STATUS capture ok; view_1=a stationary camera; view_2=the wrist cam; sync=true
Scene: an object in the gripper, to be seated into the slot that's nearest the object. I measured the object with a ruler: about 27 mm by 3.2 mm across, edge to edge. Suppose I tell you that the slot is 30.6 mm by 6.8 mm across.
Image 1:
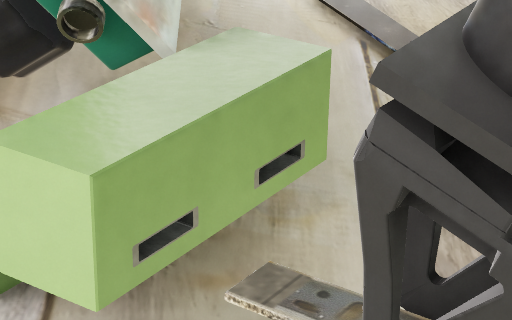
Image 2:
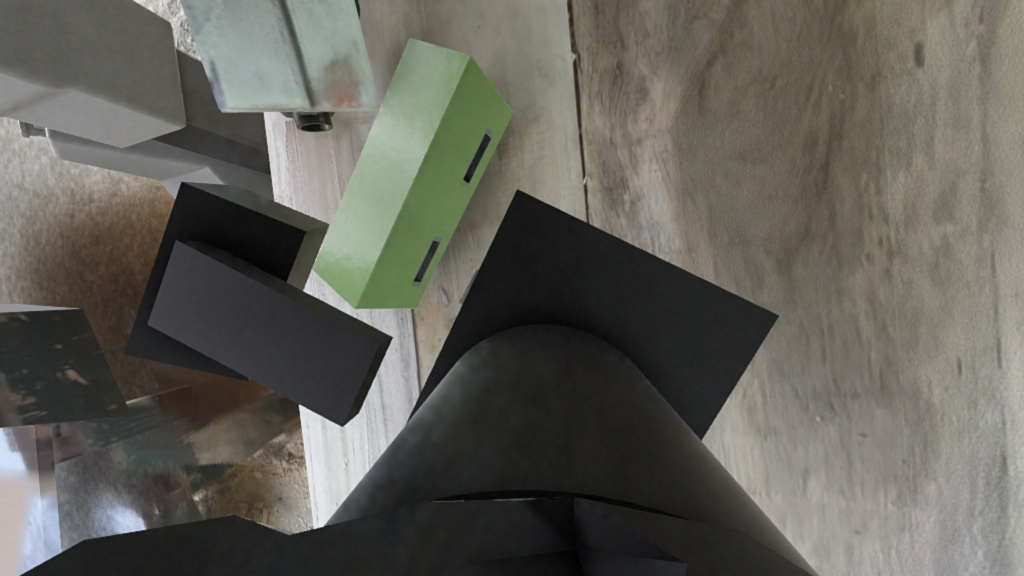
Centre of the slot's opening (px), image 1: (166, 235)
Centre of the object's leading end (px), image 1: (247, 279)
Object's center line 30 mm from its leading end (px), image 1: (324, 309)
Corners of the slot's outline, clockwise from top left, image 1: (138, 244), (193, 210), (193, 227), (138, 262)
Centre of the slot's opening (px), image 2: (426, 261)
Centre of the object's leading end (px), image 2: (468, 285)
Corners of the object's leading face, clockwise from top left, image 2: (477, 267), (480, 267), (460, 303), (457, 303)
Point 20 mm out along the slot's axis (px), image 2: (447, 276)
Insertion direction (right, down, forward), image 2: [-0.77, -0.50, 0.39]
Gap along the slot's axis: 33.1 mm
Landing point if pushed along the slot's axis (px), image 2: (434, 261)
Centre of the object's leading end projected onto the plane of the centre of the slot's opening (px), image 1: (169, 251)
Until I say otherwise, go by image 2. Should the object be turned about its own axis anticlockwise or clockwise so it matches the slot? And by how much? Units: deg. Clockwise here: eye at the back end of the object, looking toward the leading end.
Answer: Anticlockwise, 1°
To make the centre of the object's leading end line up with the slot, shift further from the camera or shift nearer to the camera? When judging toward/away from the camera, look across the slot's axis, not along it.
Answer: Nearer
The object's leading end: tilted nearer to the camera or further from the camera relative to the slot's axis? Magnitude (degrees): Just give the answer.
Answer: Nearer, 1°
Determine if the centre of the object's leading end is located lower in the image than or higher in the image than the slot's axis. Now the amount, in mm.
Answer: Higher, 3.0 mm
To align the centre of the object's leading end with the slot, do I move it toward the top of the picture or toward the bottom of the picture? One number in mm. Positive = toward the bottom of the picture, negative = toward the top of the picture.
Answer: 3.0
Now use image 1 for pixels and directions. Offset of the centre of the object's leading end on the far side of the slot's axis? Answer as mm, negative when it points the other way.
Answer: 4.9
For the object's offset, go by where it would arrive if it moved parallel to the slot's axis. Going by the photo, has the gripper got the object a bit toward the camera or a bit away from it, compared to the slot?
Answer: A bit away from the camera, 4.9 mm.
